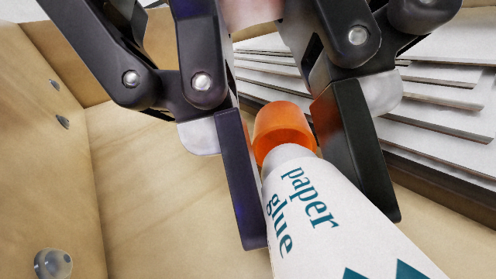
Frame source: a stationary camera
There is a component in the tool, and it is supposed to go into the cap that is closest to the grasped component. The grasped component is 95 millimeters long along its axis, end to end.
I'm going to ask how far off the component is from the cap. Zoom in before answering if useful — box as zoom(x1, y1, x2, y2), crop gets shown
zoom(170, 49, 400, 279)
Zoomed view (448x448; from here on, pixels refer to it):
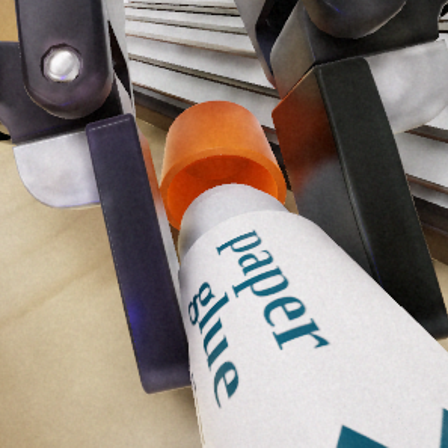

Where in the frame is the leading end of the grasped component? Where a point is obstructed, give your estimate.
(228, 228)

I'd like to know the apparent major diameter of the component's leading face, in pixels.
98 px

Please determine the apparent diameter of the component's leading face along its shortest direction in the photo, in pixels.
82 px

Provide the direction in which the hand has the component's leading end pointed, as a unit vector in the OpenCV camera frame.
[-0.05, -0.37, 0.93]

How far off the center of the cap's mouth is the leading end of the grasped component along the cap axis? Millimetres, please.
5.3 mm

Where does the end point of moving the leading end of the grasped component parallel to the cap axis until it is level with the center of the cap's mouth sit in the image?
(226, 211)

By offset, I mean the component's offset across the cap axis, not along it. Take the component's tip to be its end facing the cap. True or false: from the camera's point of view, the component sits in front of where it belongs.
False

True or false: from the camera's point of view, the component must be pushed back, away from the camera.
False

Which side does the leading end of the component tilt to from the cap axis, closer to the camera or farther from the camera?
Farther

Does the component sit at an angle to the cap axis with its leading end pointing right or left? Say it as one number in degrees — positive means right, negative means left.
-11
